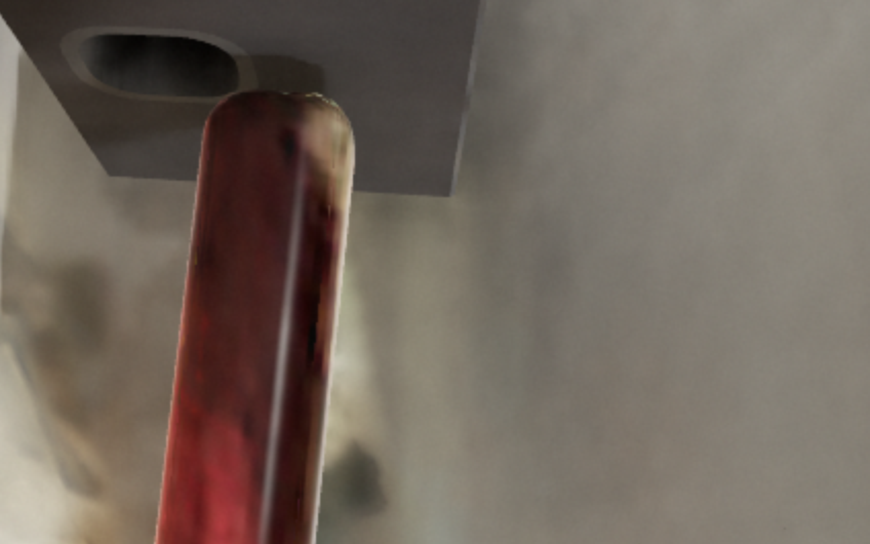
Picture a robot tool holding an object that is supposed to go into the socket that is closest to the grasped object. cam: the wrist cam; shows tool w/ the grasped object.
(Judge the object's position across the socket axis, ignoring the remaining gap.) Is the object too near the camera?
Yes
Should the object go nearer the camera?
No
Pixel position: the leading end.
(283, 100)
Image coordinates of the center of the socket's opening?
(160, 67)
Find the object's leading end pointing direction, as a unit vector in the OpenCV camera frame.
[0.10, -0.99, 0.09]
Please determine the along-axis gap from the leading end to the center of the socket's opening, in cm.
0.28 cm
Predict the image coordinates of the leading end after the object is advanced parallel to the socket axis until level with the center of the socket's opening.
(286, 74)
